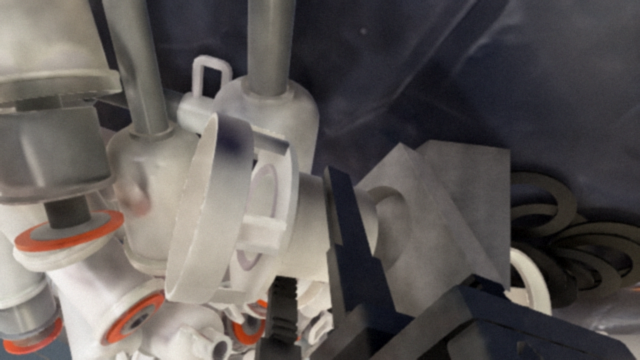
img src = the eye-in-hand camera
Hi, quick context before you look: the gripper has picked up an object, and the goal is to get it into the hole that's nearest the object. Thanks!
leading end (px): (349, 235)
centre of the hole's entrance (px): (372, 230)
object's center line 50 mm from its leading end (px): (262, 216)
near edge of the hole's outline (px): (406, 242)
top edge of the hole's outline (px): (388, 186)
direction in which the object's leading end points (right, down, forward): [0.87, 0.24, 0.43]
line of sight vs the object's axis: 58 degrees
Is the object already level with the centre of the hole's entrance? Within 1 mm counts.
no
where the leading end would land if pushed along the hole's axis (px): (380, 246)
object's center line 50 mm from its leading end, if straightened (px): (270, 206)
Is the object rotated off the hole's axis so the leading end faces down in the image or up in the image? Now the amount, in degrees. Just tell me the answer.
up, 7 degrees
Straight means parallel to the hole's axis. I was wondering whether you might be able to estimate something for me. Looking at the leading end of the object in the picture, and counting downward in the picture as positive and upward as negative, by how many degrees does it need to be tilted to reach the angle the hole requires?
+7°
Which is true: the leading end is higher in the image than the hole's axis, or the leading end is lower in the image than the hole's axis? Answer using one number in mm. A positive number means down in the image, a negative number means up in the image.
+7.2
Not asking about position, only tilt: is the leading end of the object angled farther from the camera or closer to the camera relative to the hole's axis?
closer
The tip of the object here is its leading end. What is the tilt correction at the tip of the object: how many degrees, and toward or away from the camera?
7° away from the camera
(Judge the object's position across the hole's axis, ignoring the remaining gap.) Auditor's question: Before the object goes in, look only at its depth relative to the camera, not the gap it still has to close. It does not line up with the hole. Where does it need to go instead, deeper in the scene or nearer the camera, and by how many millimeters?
Deeper in the scene, 11.2 mm
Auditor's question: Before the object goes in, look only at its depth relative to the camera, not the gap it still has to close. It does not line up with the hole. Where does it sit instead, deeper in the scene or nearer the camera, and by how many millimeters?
Nearer the camera, 11.2 mm
